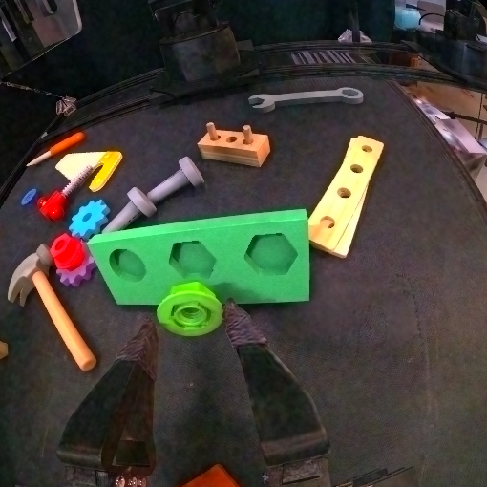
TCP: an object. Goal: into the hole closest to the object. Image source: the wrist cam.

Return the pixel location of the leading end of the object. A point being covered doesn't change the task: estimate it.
[190, 299]

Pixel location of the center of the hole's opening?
[191, 261]

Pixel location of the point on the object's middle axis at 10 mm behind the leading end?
[190, 313]

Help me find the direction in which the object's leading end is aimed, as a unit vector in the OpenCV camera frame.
[0.01, -0.61, 0.80]

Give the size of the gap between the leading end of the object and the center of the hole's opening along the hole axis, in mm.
29 mm

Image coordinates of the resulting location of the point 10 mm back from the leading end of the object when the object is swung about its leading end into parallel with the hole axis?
[185, 312]

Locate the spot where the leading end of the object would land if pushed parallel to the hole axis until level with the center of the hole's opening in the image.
[202, 268]

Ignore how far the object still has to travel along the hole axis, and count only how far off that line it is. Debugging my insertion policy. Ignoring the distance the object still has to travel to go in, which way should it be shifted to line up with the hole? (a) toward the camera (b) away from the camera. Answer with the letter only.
a

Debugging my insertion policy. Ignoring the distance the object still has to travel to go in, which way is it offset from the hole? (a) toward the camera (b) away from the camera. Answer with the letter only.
b

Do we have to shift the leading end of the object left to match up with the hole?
yes

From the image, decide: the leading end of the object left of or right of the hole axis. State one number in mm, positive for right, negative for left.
8
